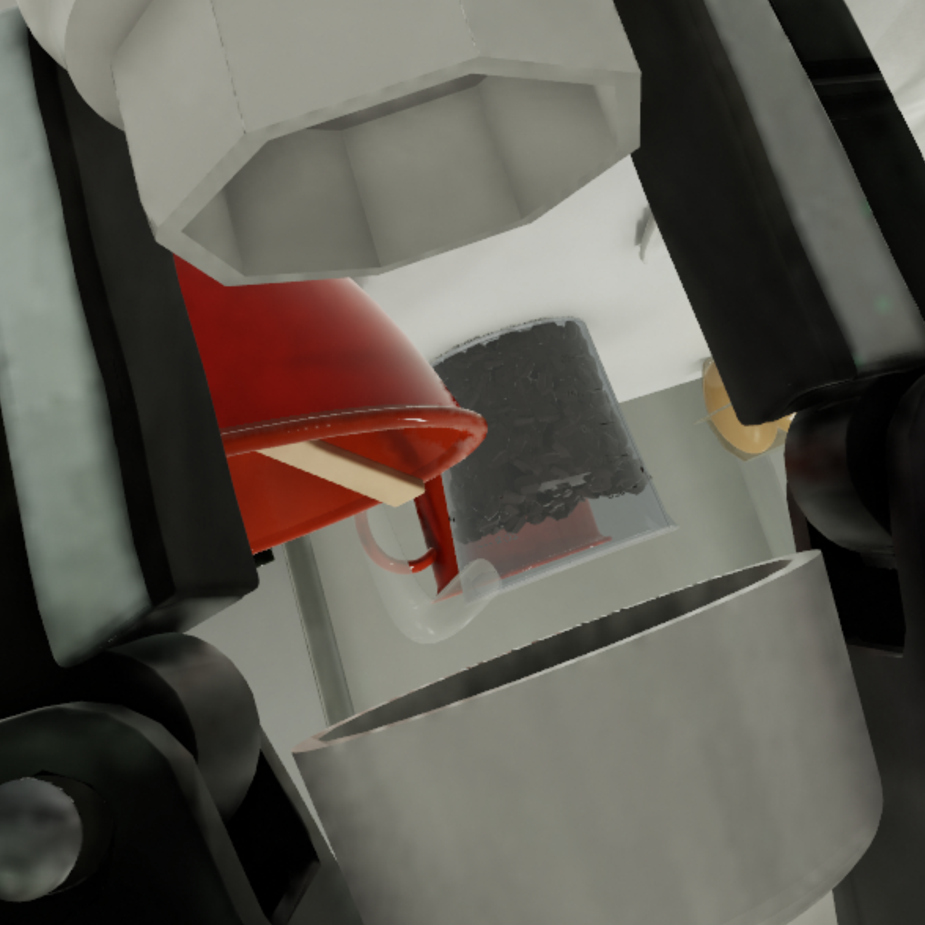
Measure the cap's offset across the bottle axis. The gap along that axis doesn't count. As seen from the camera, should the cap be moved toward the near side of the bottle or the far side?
near
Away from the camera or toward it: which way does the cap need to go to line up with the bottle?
toward
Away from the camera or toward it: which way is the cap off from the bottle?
away
